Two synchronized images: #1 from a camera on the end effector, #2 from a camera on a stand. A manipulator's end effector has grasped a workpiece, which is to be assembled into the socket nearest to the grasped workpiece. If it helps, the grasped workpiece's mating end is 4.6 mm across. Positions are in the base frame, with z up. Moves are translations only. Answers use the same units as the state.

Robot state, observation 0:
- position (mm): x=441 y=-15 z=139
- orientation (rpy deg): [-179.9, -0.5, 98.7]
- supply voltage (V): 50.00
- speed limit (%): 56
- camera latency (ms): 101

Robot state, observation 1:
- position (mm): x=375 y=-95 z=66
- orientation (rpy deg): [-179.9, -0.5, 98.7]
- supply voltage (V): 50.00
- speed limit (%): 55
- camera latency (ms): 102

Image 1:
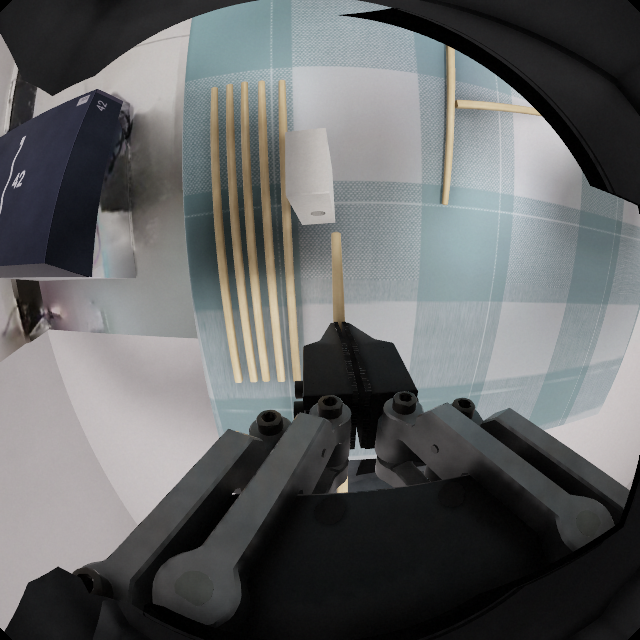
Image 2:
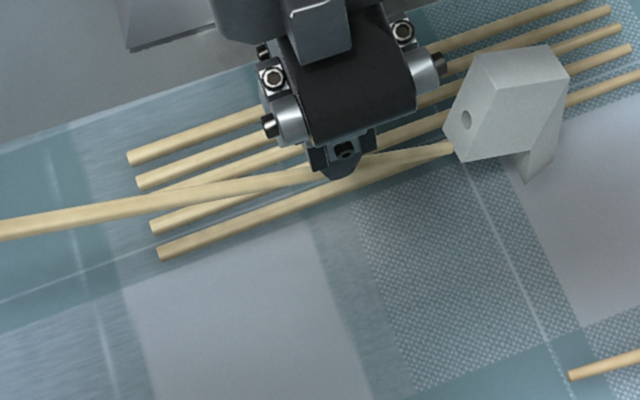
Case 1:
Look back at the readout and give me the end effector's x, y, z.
x=375 y=-95 z=66
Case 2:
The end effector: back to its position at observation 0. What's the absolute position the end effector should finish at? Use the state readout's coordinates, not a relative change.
x=441 y=-15 z=139
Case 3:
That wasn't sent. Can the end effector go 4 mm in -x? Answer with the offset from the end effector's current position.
x=-4 y=0 z=0
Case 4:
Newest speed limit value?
55%
